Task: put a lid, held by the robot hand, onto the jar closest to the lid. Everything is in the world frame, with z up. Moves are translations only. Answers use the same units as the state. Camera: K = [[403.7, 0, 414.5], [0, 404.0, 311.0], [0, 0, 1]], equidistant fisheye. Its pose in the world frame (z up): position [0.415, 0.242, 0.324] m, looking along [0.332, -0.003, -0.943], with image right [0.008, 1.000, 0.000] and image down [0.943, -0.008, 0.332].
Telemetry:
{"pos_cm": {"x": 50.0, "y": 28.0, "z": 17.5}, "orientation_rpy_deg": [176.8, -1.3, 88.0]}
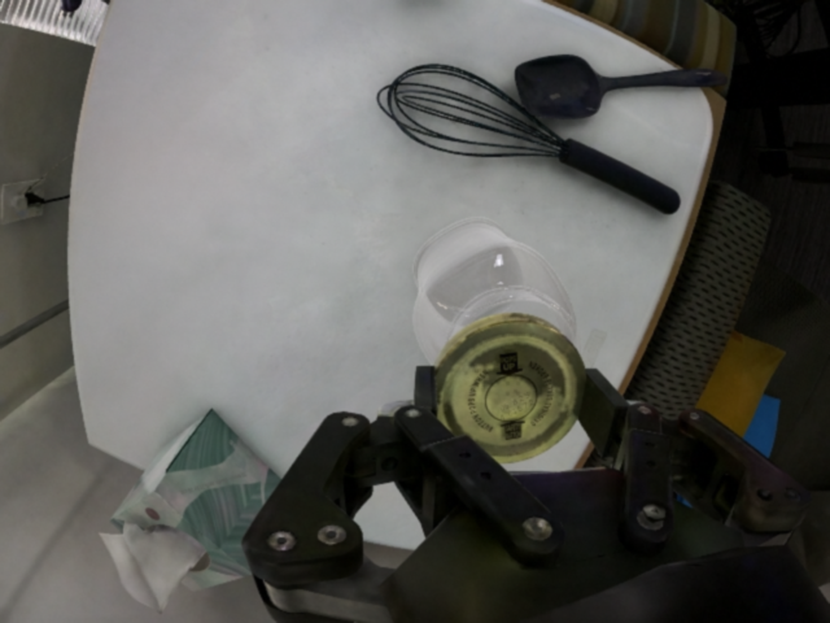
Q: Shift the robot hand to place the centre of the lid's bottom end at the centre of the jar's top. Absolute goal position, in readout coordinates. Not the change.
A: {"x": 49.2, "y": 28.5, "z": 16.9}
